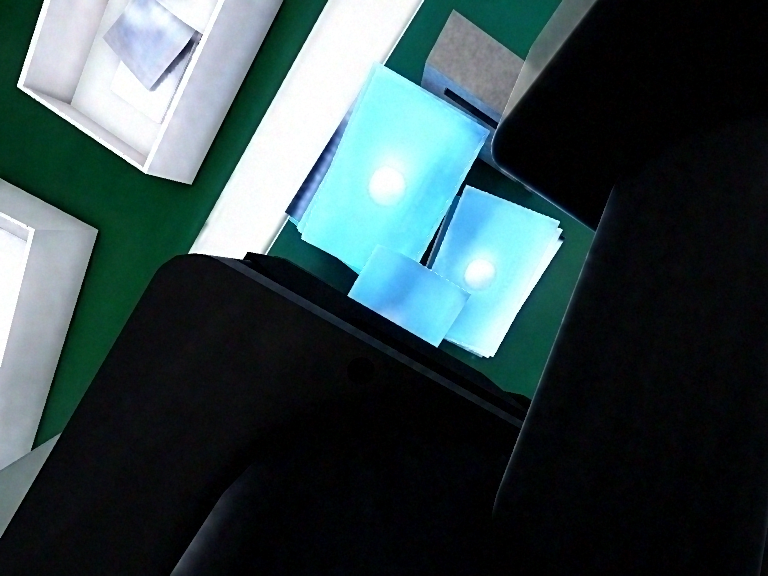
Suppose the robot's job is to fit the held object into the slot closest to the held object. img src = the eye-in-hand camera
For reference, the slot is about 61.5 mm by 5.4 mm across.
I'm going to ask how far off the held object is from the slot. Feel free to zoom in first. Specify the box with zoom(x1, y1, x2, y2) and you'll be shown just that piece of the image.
zoom(280, 0, 670, 390)
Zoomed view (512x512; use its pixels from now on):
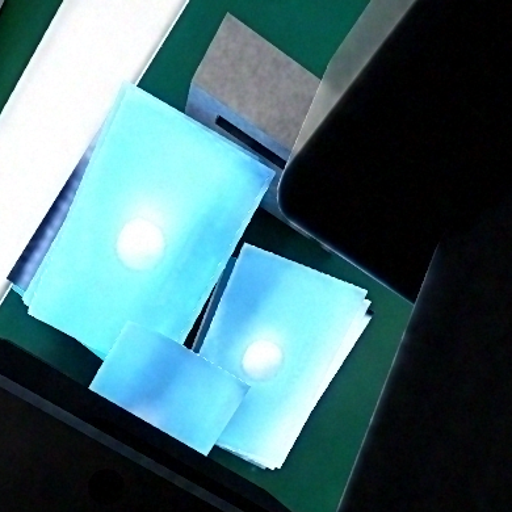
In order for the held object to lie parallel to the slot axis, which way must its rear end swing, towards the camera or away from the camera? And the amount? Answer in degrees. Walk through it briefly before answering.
Leading end at x=191, y=350
30 mm back along its center line: x=154, y=413
If it were straight, that would be at x=153, y=411
The difference has a component of 1.5 px towards the camera
At about 0.62 px/mm, that's 1.5 / 0.62 = 2.4 mm
Its rear end leans asin(2.4 / 30) = 5° that way, so its leading end points away from the camera
Final answer: Away, 5 degrees
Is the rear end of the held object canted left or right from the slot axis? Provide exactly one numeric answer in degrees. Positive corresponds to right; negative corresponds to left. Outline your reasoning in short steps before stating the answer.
Leading end at x=191, y=350
30 mm back along its center line: x=154, y=413
If it were straight, that would be at x=153, y=411
The difference has a component of 1.2 px right
At about 2.39 px/mm, that's 1.2 / 2.39 = 0.5 mm
Its rear end leans asin(0.5 / 30) = 1° that way, so its leading end points left
Final answer: +1
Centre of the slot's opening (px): x=288, y=168
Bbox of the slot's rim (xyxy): [214, 114, 361, 217]
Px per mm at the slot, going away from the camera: 1.6
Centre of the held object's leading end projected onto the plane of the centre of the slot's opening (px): x=300, y=178
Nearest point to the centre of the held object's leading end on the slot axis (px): x=179, y=343
